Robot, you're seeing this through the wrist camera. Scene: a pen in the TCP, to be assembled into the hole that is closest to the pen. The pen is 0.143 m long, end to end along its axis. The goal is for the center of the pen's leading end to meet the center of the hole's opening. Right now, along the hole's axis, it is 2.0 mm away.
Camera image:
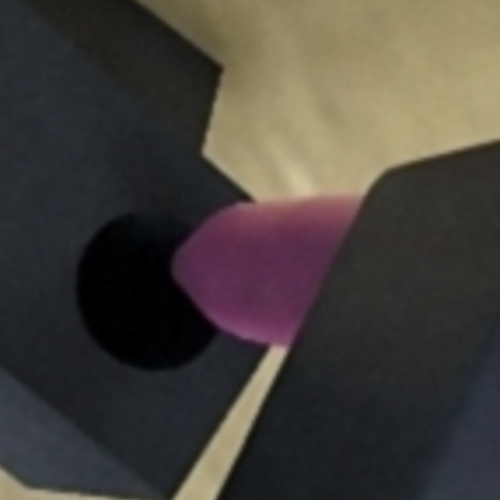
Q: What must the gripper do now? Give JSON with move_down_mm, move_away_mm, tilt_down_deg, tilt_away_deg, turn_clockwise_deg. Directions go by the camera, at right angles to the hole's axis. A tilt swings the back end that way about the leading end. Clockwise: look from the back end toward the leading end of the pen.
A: {"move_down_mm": 1.6, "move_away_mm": -2.2, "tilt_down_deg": -3, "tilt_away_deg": 7, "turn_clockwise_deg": 0}
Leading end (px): (189, 266)
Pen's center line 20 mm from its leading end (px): (291, 273)
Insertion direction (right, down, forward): [-0.47, 0.07, 0.88]
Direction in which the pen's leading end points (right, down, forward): [-0.37, 0.01, 0.93]
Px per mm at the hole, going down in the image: 13.7
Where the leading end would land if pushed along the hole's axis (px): (177, 267)
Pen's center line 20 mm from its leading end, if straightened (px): (323, 256)
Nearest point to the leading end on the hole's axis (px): (163, 290)
